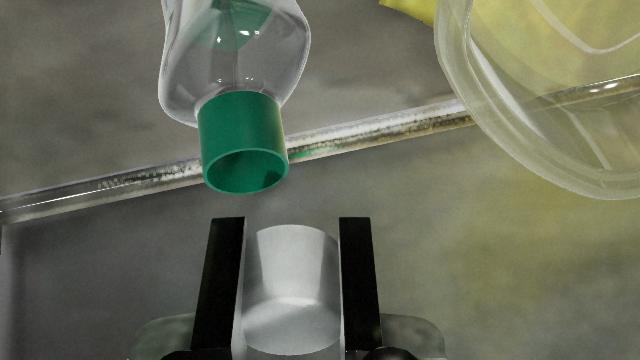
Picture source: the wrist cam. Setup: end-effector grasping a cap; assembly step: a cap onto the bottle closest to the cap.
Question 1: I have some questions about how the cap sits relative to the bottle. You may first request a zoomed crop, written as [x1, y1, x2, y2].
[140, 100, 400, 360]
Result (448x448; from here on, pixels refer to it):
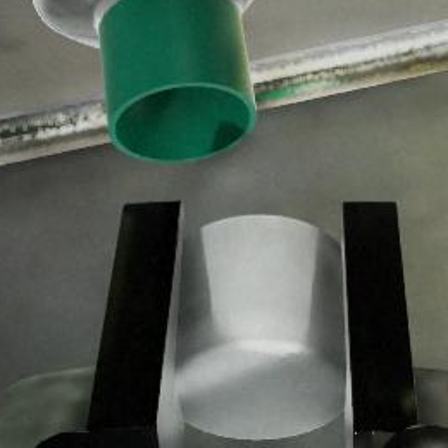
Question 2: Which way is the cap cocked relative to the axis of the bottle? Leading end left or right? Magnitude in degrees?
7° right
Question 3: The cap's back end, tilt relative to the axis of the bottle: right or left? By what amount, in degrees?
7° left
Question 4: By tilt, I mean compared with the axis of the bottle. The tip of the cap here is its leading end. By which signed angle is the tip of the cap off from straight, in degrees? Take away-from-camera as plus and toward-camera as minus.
+10°
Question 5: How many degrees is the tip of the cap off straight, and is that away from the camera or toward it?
10°, away from the camera
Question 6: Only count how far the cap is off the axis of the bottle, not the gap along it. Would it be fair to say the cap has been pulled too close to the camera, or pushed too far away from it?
pushed
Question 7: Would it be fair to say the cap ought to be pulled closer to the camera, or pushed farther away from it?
pulled
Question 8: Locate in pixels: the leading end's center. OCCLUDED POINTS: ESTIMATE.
[258, 268]
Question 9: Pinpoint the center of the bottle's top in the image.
[183, 124]
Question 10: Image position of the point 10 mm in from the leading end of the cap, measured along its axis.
[258, 334]
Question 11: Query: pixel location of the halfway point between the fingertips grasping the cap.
[260, 267]
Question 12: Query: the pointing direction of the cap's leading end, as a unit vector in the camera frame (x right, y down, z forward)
[-0.03, -0.75, 0.66]
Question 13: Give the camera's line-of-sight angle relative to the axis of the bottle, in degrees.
58
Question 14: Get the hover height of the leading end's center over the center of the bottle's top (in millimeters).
21.7
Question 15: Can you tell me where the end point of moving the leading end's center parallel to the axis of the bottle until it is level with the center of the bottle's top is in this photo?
[236, 126]
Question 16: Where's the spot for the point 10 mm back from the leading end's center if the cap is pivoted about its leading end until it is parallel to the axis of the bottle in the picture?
[269, 340]
